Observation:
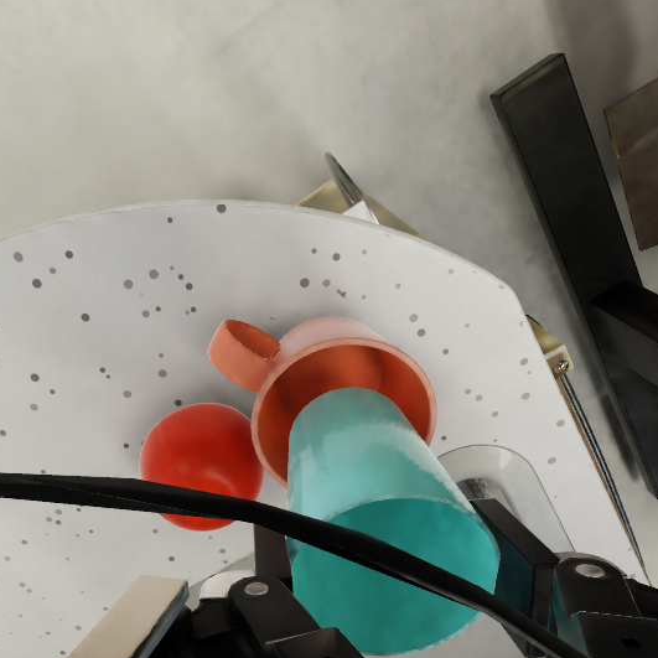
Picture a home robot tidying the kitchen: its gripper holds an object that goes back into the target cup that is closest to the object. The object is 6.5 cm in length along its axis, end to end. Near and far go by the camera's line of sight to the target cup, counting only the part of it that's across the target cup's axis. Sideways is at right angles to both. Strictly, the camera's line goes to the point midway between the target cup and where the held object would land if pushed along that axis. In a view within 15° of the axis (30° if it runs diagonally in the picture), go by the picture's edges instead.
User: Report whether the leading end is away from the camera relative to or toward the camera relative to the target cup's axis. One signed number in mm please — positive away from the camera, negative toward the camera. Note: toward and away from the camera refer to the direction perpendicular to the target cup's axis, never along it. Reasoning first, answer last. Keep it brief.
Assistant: Leading end at [347, 439], target cup at [343, 426]
Gap along the axis ≈ 2.0 mm
Pushed straight in, it lands at [346, 436]
Its miss has a component of 9.9 px away from the camera
Scale that way ≈ 2.74 px/mm
Offset = 9.9 / 2.74 = 3.6 mm
So: 3.6

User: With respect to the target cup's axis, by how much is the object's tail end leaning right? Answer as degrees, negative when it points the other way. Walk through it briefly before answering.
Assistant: Leading end at [347, 439]
50 mm back along its center line: [377, 540]
If it were straight, that would be at [379, 537]
The difference has a component of 2.0 px left
At about 4.12 px/mm, that's 2.0 / 4.12 = 0.5 mm
Its tail end leans asin(0.5 / 50) = 1° that way, so its leading end points right
So: -1
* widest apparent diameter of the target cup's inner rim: 174 px
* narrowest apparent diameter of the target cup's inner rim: 148 px
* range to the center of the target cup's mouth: 20.3 cm
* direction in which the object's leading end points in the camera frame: [0.01, -0.52, 0.86]
